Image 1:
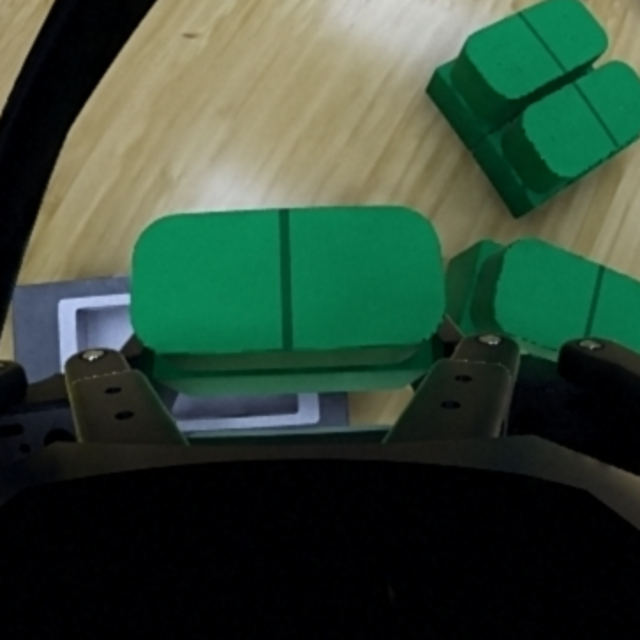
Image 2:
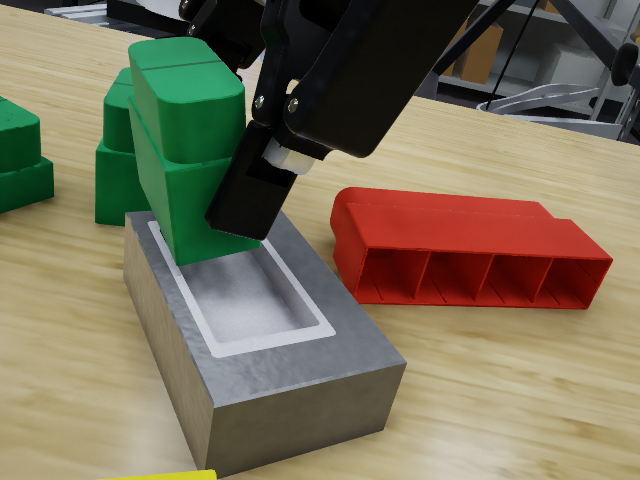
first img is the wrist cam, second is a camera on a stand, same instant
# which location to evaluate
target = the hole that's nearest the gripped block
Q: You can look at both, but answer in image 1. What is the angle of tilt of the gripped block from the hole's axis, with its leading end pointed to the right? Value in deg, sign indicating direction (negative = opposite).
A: 1
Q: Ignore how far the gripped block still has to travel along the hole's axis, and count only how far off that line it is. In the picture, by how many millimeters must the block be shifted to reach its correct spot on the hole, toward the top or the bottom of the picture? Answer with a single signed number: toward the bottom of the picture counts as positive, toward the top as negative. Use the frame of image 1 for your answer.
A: +6 mm
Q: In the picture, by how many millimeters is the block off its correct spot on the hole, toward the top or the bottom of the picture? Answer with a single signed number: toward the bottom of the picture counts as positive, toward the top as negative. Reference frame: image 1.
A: -6 mm
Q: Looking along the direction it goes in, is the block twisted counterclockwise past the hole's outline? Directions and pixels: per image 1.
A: No.
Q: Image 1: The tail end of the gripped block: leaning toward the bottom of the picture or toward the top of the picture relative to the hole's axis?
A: Up
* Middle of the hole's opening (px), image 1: [182, 360]
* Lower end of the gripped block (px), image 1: [293, 339]
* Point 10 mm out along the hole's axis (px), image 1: [175, 360]
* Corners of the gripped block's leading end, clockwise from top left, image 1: [186, 291], [398, 283], [406, 388], [185, 396]
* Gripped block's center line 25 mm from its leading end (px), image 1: [291, 318]
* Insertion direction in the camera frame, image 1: [-0.03, 0.05, 1.00]
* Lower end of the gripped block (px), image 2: [196, 211]
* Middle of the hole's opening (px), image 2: [234, 273]
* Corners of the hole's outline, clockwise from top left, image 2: [158, 228], [246, 221], [321, 324], [217, 344]
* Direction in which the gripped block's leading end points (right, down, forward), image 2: [-0.04, 0.81, 0.59]
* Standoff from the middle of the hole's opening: 6 mm
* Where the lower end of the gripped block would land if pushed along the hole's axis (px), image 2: [194, 225]
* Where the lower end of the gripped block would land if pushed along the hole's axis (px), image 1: [293, 339]
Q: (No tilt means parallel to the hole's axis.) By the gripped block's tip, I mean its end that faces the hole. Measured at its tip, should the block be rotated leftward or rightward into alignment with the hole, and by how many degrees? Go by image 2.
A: Leftward, 9°
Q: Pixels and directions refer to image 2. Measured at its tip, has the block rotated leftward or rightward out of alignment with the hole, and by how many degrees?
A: Rightward, 9°
